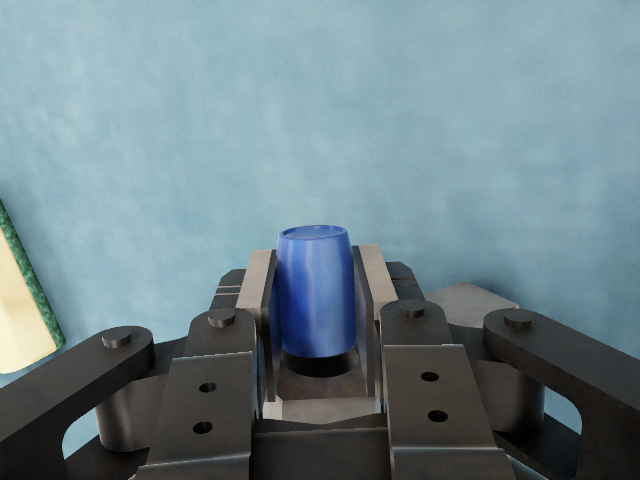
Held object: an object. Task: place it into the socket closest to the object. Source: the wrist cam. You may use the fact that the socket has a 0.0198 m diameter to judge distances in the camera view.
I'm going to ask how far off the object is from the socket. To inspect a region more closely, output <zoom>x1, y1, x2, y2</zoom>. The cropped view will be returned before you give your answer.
<zoom>160, 180, 420, 440</zoom>
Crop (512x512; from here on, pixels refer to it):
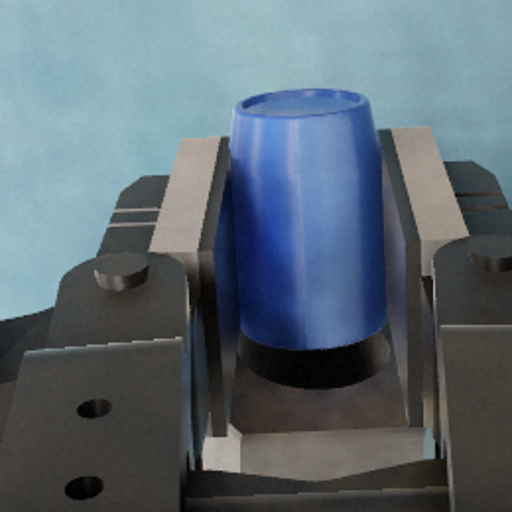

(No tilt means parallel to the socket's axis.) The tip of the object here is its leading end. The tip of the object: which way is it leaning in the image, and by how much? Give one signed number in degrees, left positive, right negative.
-5°

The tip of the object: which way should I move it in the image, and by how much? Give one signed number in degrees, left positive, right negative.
5°

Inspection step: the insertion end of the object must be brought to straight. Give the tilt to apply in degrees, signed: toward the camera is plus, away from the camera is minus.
-8°

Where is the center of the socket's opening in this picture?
[313, 346]

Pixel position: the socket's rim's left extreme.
[237, 344]

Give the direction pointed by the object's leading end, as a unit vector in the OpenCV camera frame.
[0.05, 0.97, 0.22]

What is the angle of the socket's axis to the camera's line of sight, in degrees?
59

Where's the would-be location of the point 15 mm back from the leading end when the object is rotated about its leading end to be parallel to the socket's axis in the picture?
[317, 215]

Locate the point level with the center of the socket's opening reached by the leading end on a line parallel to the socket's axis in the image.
[312, 347]
